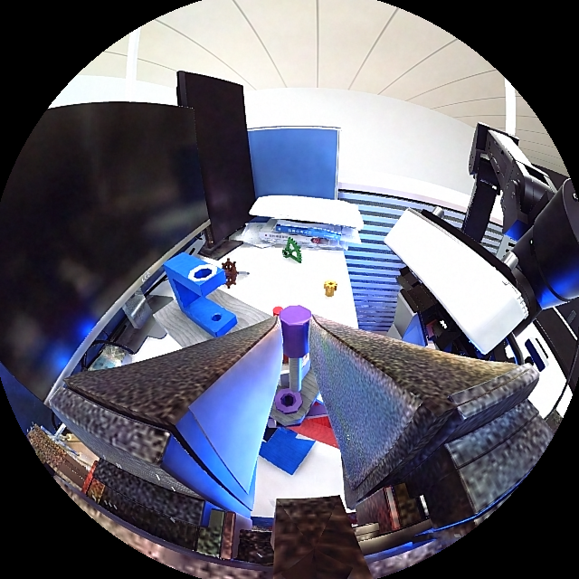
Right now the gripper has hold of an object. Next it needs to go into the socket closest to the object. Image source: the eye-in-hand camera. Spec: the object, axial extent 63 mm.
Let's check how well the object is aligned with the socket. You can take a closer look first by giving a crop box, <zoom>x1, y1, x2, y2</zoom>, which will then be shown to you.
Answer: <zoom>240, 340, 340, 440</zoom>
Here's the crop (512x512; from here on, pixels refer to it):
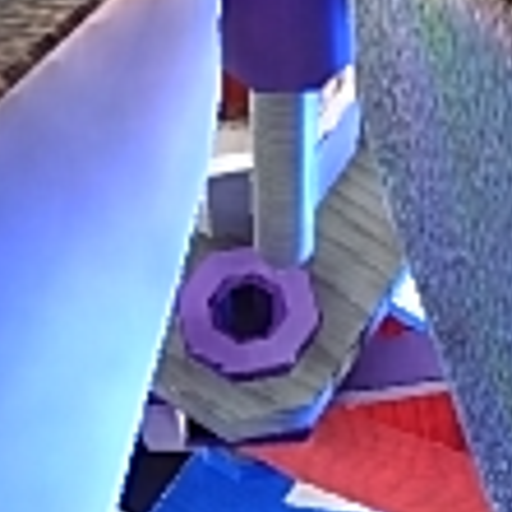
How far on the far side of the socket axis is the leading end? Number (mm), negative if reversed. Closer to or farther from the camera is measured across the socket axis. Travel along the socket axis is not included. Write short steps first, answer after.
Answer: Leading end at [282, 258], socket at [247, 307]
Gap along the axis ≈ 9.6 mm
Pushed straight in, it lands at [281, 287]
Its miss has a component of 19.8 px to the far side
Scale that way ≈ 6.85 px/mm
Offset = 19.8 / 6.85 = 2.9 mm
=> +2.9
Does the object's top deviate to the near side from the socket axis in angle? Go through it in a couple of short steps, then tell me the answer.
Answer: If it were straight, the object would be seen about 25° from end-on
It's seen about 30° from end-on
Its top leans 30 - 25 = 5° to the far side, so its leading end points to the near side
=> No
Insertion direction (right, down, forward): [0.01, 0.79, 0.61]
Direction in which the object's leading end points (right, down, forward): [0.02, 0.84, 0.54]
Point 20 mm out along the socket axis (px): [245, 243]
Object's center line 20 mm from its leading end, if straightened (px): [285, 182]
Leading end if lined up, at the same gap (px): [246, 279]
